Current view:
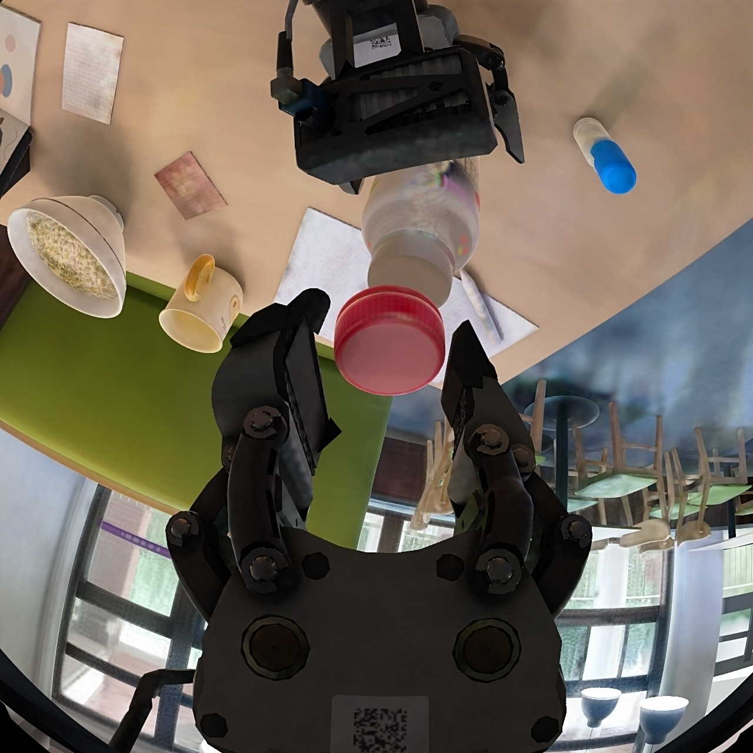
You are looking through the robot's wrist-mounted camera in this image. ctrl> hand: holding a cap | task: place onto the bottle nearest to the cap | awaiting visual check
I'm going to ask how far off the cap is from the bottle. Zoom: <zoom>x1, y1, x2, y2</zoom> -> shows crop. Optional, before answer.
<zoom>240, 160, 470, 390</zoom>
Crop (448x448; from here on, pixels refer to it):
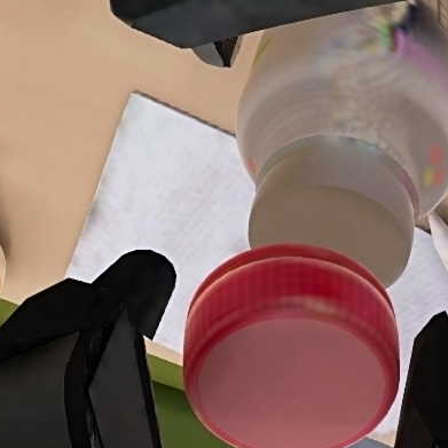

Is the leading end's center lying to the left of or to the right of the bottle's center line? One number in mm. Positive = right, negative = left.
-3.8

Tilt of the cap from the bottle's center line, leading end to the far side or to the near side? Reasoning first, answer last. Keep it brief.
If it were straight, the cap would be seen about 53° from end-on
It's seen about 39° from end-on
Its rear end leans 53 - 39 = 14° to the near side, so its leading end points to the far side
Answer: Far side

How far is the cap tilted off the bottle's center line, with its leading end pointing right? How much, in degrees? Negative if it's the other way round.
-8

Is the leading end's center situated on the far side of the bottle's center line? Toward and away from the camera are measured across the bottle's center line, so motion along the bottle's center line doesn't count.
No

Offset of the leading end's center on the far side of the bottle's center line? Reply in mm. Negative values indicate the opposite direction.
-5.2

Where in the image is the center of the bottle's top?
(327, 247)

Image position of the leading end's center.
(291, 330)

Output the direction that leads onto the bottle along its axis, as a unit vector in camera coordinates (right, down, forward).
[0.20, -0.85, 0.49]

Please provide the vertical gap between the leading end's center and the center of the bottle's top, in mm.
29.2 mm

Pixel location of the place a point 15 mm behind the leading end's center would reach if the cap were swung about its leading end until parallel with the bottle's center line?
(276, 393)

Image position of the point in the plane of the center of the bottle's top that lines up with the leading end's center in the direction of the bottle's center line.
(314, 227)
